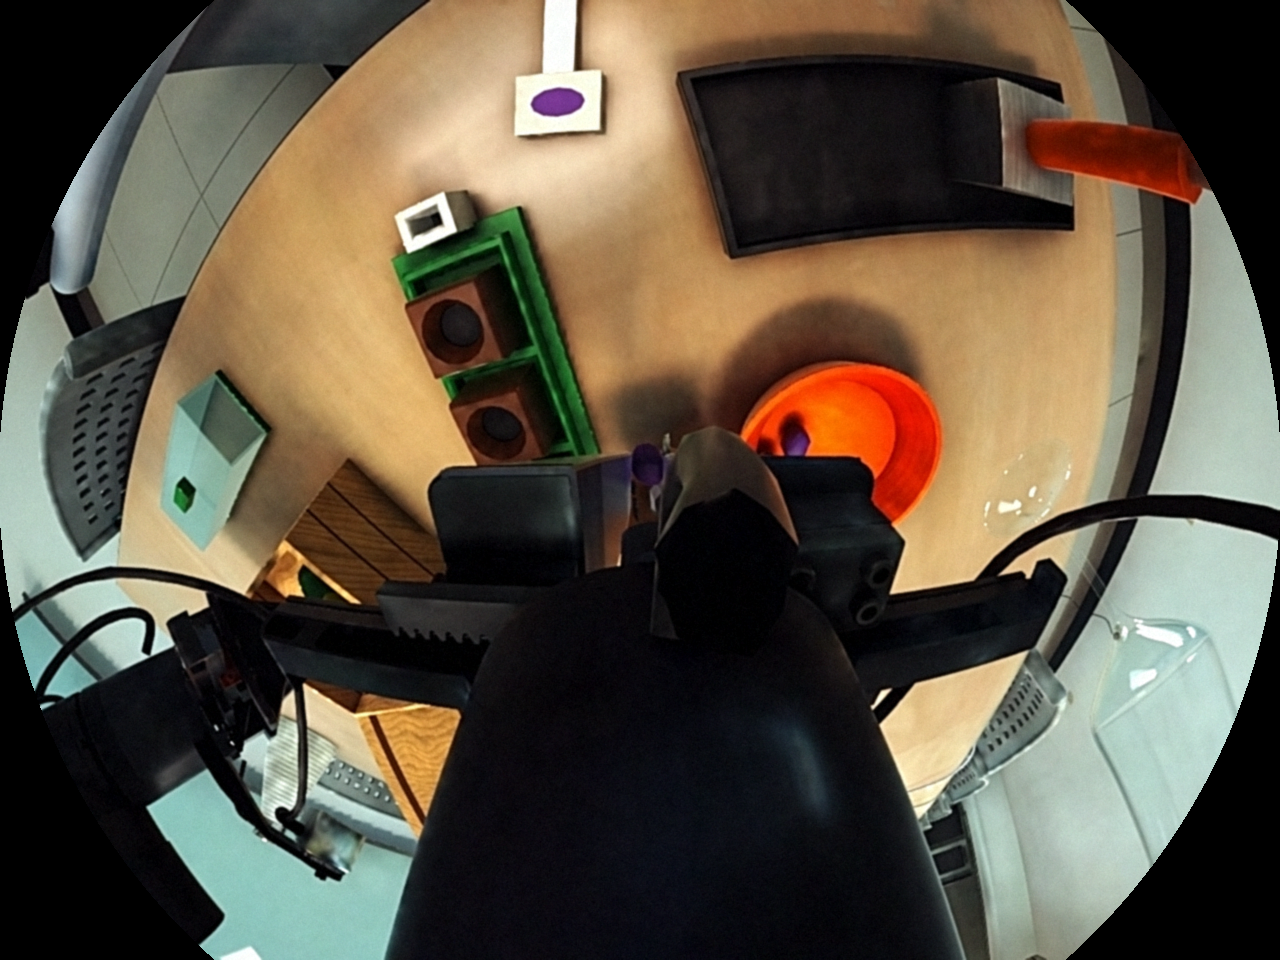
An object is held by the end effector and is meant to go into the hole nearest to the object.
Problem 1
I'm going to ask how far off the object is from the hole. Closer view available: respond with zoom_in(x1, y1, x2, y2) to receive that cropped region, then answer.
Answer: zoom_in(590, 430, 710, 550)
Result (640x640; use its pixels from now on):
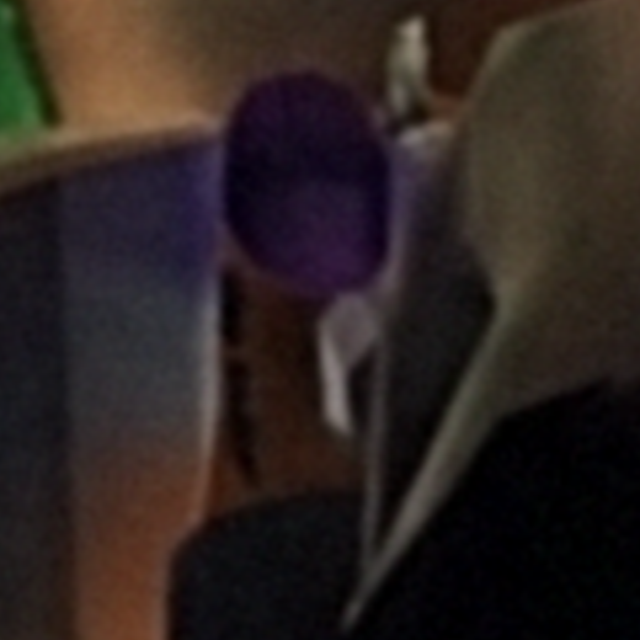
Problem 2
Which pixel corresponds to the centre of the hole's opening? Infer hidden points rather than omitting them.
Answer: [434, 350]
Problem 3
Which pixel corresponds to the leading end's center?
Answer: [342, 267]
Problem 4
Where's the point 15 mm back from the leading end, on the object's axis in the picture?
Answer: [278, 101]
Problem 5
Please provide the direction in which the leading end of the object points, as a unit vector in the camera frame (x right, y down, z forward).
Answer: [0.28, 0.69, 0.67]
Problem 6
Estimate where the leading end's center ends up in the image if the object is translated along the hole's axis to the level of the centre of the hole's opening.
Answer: [370, 331]
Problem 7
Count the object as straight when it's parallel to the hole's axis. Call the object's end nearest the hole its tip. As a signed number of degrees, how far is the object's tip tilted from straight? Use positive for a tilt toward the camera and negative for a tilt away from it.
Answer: +16°
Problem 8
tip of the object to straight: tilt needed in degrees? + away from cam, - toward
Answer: +16°
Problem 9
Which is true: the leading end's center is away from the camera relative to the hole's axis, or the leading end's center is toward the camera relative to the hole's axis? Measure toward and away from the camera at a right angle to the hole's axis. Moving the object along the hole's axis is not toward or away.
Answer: Away
